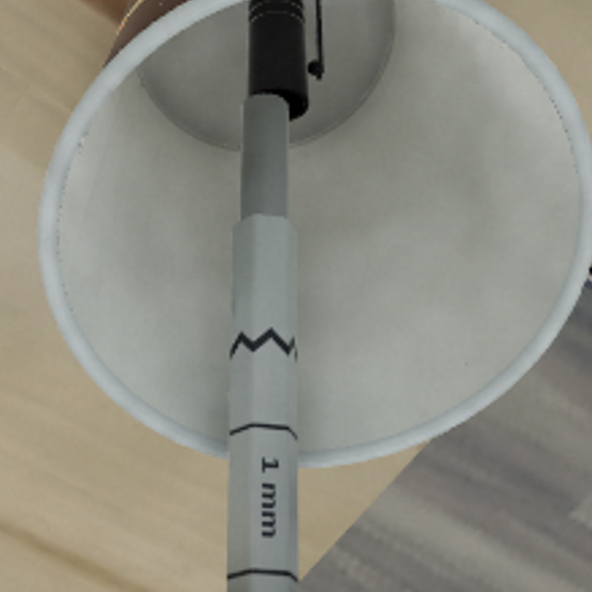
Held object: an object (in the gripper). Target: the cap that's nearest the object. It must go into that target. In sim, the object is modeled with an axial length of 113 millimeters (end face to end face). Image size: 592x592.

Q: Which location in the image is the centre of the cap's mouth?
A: x=277, y=105

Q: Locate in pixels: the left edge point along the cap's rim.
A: x=251, y=106

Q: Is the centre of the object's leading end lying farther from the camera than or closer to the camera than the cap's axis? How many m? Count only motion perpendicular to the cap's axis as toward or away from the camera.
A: 0.003 m closer

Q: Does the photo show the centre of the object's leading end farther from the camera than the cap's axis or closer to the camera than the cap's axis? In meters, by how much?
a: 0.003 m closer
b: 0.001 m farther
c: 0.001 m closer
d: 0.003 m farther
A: a

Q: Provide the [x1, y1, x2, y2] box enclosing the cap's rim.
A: [251, 90, 303, 120]

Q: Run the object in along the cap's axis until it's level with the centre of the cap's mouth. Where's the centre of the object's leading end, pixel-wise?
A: x=264, y=96

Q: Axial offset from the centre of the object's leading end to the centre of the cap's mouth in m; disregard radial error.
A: 0.002 m

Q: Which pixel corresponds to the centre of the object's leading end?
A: x=264, y=106

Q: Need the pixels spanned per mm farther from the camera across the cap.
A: 2.9

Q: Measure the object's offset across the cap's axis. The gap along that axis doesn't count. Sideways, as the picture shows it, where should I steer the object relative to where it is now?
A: Further right

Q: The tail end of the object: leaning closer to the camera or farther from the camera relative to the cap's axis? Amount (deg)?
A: 0°

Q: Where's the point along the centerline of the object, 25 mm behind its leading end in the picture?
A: x=264, y=220

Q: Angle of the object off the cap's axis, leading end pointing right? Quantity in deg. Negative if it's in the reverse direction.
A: +1

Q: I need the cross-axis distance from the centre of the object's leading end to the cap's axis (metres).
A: 0.004
